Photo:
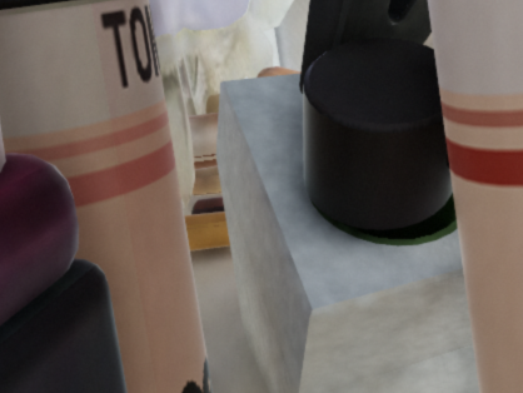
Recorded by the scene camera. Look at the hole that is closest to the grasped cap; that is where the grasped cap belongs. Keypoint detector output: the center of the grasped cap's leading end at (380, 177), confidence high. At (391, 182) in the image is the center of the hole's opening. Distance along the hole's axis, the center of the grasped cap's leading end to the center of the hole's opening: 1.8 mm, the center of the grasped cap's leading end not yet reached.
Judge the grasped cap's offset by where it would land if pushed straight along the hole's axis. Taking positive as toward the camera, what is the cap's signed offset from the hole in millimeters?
+1.6 mm
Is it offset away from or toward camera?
Toward
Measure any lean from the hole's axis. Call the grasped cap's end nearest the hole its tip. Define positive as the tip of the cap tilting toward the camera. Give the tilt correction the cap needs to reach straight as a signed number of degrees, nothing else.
3
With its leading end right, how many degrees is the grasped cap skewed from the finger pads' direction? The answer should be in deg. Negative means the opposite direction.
0
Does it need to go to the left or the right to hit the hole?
right
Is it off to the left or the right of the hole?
left
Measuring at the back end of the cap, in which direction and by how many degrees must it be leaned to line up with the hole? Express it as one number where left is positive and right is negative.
-5°
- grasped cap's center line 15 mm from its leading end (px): (385, 83)
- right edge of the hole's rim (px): (466, 195)
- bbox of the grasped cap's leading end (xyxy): [304, 130, 454, 233]
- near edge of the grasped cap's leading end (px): (369, 233)
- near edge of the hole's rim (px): (381, 238)
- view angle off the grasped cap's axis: 48°
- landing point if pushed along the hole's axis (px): (378, 188)
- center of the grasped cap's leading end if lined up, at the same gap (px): (393, 171)
